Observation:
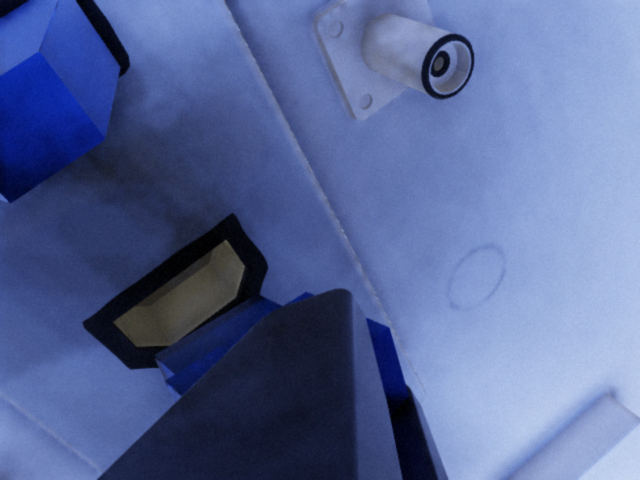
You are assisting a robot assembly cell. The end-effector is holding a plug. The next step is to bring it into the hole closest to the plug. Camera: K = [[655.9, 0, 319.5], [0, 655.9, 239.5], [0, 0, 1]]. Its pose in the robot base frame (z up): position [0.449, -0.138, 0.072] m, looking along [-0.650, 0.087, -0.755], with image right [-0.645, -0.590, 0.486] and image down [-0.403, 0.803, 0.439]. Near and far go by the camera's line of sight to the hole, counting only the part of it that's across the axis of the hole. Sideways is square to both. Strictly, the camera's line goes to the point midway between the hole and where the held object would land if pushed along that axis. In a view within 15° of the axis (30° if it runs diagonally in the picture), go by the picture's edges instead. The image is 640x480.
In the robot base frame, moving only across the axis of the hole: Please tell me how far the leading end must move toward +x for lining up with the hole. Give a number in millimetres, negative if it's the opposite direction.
+5.7
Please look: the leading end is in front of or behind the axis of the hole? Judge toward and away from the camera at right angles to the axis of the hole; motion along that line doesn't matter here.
Behind
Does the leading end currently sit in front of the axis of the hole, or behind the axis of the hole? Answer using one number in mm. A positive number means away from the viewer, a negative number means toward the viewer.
+6.3
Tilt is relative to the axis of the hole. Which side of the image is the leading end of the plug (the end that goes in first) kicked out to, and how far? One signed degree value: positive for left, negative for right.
12°
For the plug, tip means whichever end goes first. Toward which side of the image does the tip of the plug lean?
Left
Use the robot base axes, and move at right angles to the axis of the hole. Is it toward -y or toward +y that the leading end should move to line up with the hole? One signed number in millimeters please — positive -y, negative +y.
+2.6
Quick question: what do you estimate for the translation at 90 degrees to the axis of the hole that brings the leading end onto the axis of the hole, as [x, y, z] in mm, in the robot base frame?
[5.7, -2.6, 0.0]
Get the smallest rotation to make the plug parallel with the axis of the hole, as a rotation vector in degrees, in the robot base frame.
[-16, -4, 0]
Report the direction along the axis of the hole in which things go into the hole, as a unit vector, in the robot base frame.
[0.00, 0.00, -1.00]
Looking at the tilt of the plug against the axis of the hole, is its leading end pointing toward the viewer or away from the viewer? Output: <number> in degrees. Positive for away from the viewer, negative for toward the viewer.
+11
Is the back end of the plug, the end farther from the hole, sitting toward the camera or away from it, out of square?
Toward the camera
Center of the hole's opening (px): (186, 302)
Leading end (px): (217, 346)
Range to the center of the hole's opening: 9.2 cm
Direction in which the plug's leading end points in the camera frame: [-0.58, -0.18, 0.79]
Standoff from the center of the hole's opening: 4.0 mm
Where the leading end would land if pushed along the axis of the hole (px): (207, 331)
